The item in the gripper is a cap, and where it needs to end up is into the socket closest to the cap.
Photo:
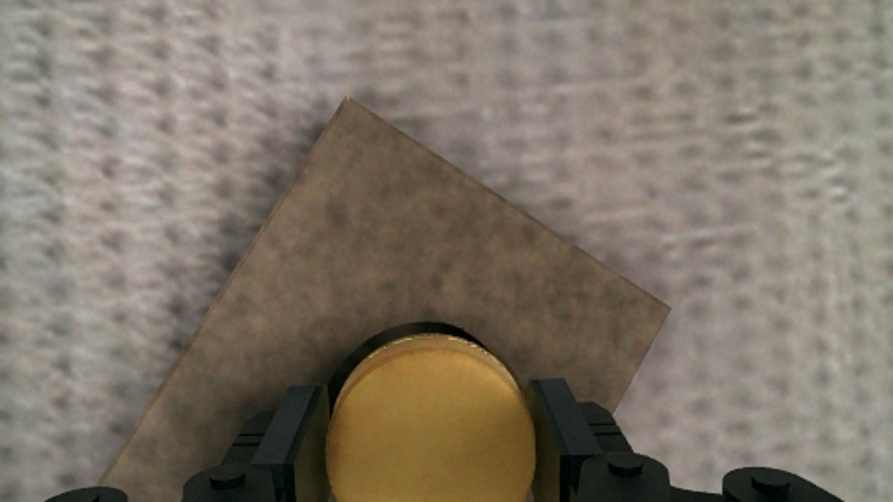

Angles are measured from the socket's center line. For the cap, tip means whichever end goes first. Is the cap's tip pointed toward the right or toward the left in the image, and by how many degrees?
Toward the right, 10°

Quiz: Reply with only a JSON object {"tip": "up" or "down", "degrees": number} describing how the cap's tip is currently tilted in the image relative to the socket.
{"tip": "up", "degrees": 4}

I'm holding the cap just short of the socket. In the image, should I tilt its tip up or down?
Down

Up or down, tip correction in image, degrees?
Down 4°

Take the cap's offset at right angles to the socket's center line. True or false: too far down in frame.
False
